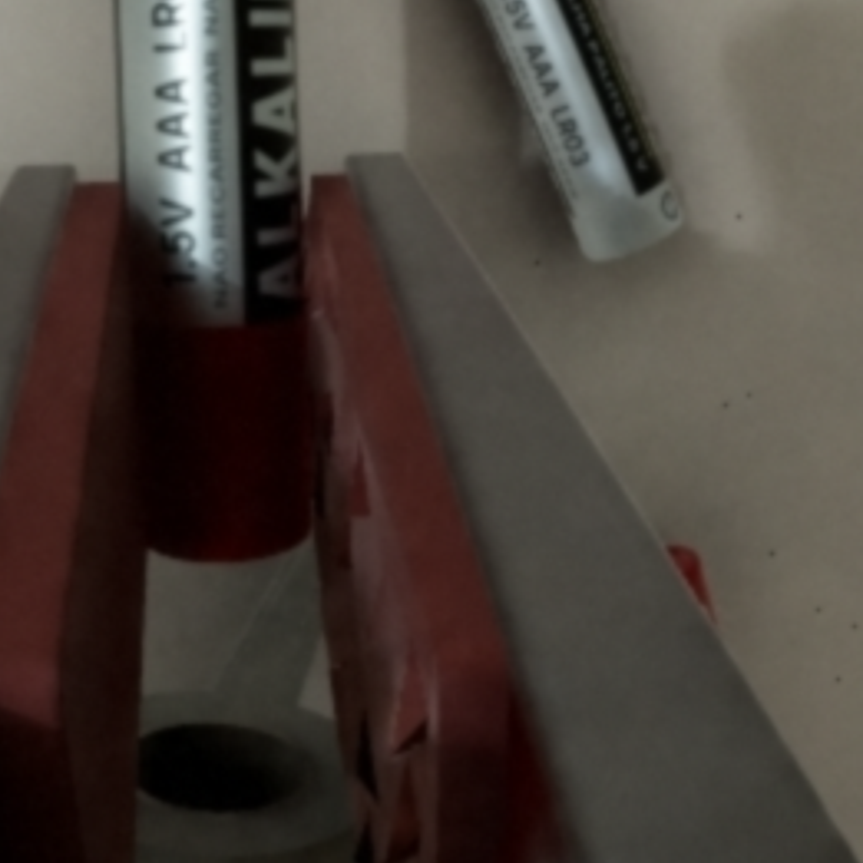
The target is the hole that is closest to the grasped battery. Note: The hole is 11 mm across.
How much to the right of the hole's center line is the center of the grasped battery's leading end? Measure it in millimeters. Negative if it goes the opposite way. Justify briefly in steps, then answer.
Leading end at (226, 552), hole at (215, 765)
Gap along the axis ≈ 12.8 mm
Pushed straight in, it lands at (214, 742)
Its miss has a component of 1.7 px to the left
Scale that way ≈ 16.5 px/mm
Offset = 1.7 / 16.5 = 0.1 mm
Final answer: -0.1
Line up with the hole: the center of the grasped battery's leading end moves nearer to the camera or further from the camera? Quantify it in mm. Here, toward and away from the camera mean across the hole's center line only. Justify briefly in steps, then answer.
Leading end at (226, 552), hole at (215, 765)
Gap along the axis ≈ 12.8 mm
Pushed straight in, it lands at (214, 742)
Its miss has a component of 22.0 px further from the camera
Scale that way ≈ 7.82 px/mm
Offset = 22.0 / 7.82 = 2.8 mm
Final answer: nearer, 2.8 mm
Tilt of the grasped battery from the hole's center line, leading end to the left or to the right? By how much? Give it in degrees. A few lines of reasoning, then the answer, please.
Leading end at (226, 552)
30 mm back along its center line: (204, 33)
If it were straight, that would be at (257, 34)
The difference has a component of 52.3 px to the left
At about 18.07 px/mm, that's 52.3 / 18.07 = 2.9 mm
Its tail end leans asin(2.9 / 30) = 6° that way, so its leading end points to the right
Final answer: right, 6°
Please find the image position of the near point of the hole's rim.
(212, 812)
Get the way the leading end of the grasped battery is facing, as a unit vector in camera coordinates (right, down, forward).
[0.04, 0.99, 0.10]
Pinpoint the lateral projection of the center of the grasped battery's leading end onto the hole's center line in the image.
(226, 569)
